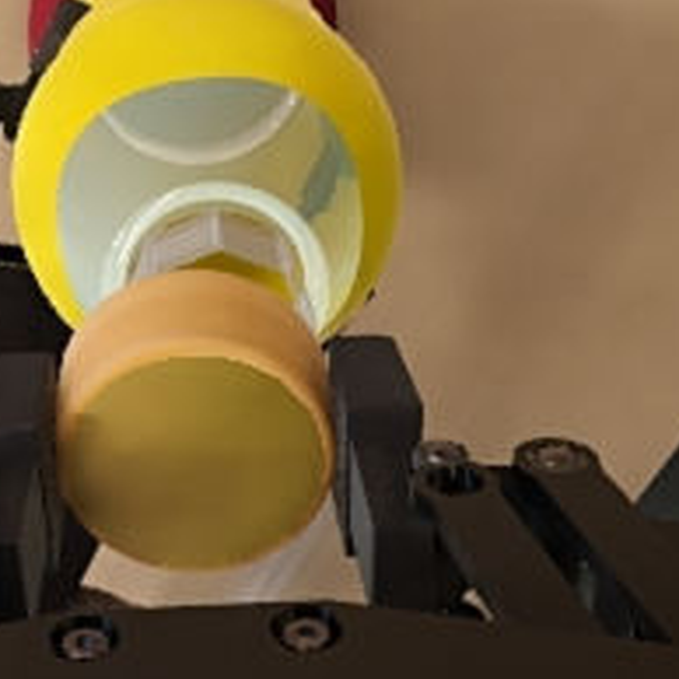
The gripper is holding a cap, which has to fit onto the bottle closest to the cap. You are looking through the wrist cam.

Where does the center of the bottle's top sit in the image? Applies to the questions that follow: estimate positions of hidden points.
[219, 334]
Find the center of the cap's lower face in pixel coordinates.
[193, 388]
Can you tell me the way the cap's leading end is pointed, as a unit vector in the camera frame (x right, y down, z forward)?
[0.00, -0.52, 0.86]
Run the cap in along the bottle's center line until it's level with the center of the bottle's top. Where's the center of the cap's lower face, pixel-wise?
[190, 330]
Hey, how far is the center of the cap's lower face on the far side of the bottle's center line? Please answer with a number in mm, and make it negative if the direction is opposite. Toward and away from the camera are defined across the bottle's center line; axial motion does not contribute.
-0.8
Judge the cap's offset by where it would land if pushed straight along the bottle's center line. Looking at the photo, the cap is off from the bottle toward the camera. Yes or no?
Yes
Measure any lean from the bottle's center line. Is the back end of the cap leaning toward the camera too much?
No
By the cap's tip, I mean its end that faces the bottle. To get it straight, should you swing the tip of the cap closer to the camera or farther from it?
farther
